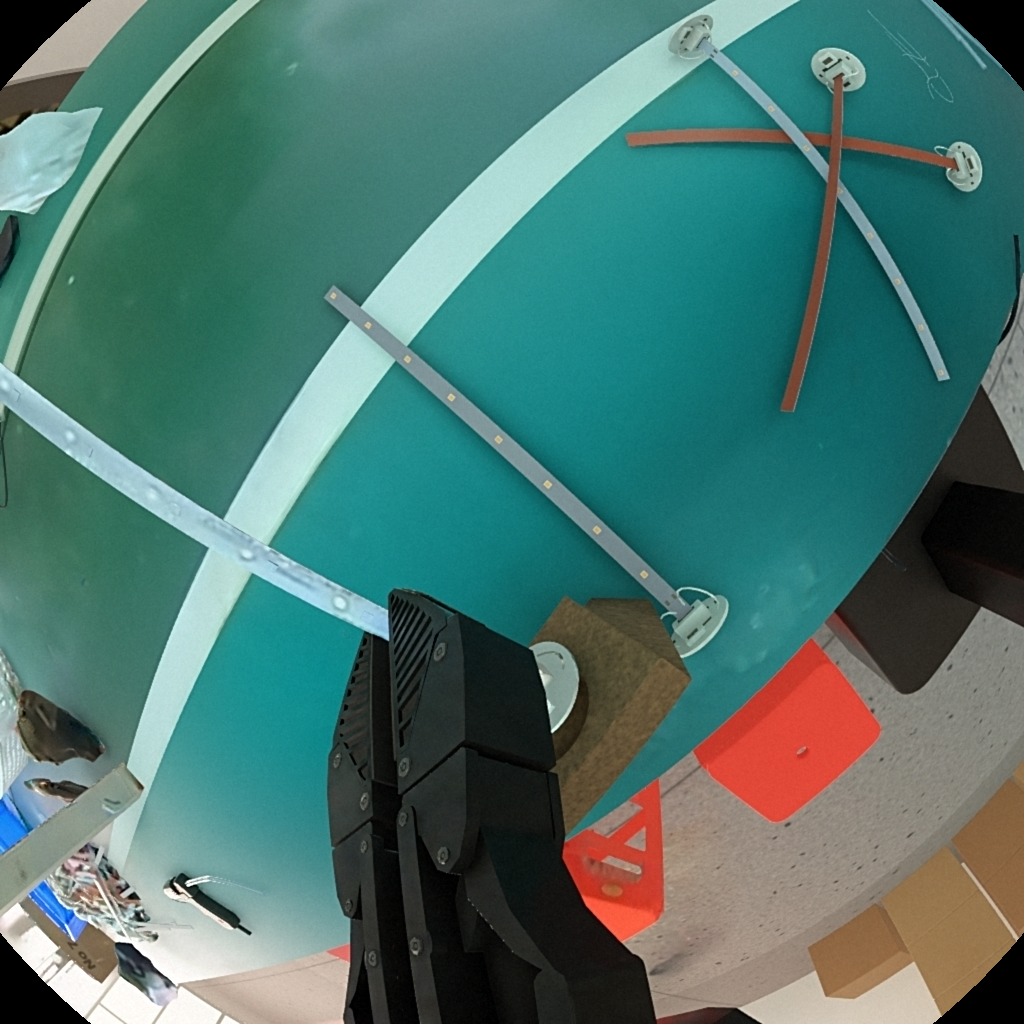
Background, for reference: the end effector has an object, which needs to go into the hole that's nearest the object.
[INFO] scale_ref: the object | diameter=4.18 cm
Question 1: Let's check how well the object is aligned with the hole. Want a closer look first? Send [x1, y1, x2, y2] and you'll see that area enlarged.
[110, 300, 730, 920]
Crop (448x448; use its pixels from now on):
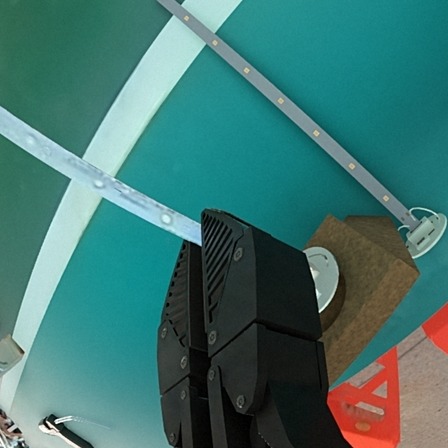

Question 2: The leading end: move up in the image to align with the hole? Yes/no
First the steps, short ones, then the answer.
Leading end at (309, 282), hole at (313, 300)
Gap along the axis ≈ 8.3 mm
Pushed straight in, it lands at (319, 288)
Its miss has a component of 13.7 px up in the image
Scale that way ≈ 1.73 px/mm
Offset = 13.7 / 1.73 = 7.9 mm
Answer: No

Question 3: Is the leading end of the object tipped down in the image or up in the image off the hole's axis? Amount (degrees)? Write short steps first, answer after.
Leading end at (309, 282)
50 mm back along its center line: (237, 251)
If it were straight, that would be at (237, 242)
The difference has a component of 7.5 px down in the image
At about 2.06 px/mm, that's 7.5 / 2.06 = 3.6 mm
Its tail end leans asin(3.6 / 50) = 4° that way, so its leading end points up in the image
Answer: Up, 4°

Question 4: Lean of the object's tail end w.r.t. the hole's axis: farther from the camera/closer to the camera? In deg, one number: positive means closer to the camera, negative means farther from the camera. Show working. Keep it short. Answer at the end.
If it were straight, the object would be seen about 51° from end-on
It's seen about 47° from end-on
Its tail end leans 51 - 47 = 4° closer to the camera, so its leading end points farther from the camera
Answer: 4

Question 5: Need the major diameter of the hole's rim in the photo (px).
81 px

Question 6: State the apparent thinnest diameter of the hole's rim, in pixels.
53 px

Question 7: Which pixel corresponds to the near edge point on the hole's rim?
(339, 313)

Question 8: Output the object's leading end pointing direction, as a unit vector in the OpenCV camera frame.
[0.71, 0.51, 0.48]

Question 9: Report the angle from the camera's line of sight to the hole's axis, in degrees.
49°

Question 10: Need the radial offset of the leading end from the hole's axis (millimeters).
7.9 mm
